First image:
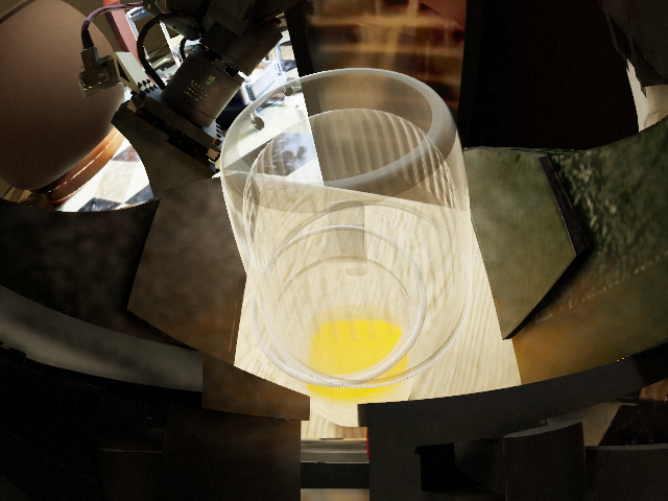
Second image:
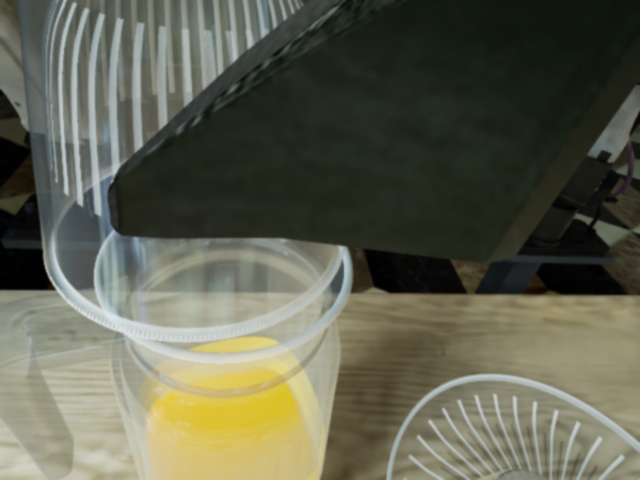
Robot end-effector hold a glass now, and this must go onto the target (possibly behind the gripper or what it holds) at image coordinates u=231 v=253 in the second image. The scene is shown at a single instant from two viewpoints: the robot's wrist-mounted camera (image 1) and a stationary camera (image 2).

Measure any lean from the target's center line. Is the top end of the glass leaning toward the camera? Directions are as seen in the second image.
Yes
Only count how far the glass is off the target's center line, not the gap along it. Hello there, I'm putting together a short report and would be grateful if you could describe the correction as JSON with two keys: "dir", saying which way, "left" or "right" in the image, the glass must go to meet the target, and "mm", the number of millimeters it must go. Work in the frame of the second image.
{"dir": "right", "mm": 7.4}
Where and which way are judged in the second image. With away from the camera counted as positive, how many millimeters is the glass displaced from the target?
10.8 mm
